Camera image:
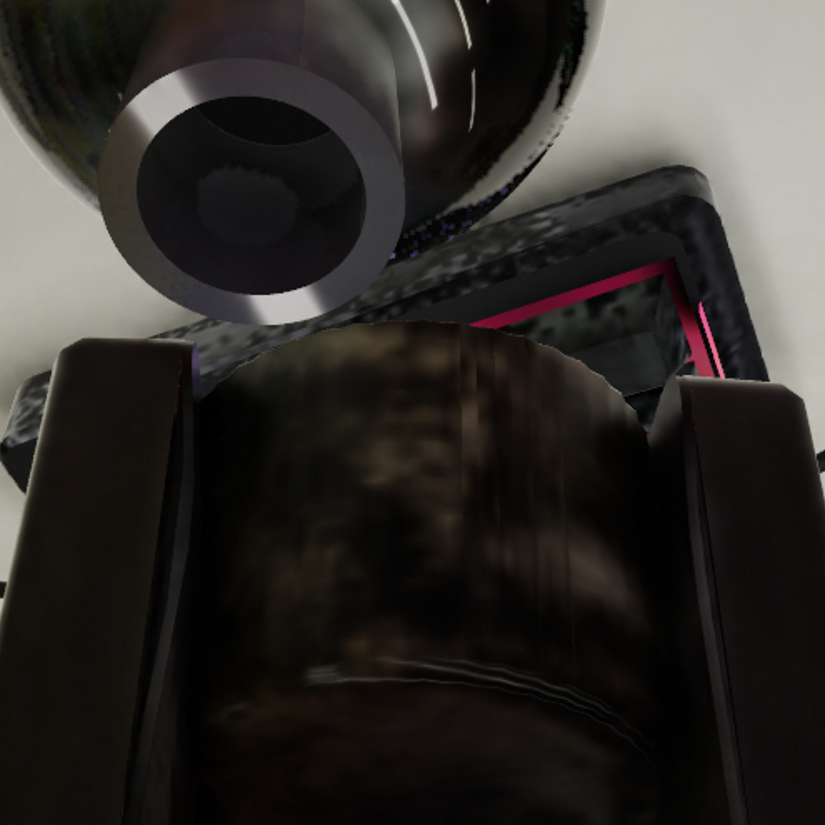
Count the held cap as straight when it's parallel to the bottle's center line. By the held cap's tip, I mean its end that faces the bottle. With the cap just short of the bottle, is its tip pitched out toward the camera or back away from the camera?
Out toward the camera
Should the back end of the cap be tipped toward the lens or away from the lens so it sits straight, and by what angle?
Toward the lens, 12°
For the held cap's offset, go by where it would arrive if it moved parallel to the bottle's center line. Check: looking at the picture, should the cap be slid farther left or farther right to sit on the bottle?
Farther left
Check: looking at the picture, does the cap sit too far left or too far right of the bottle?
Too far right
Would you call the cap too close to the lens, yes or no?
Yes
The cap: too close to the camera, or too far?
Too close
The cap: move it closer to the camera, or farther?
Farther
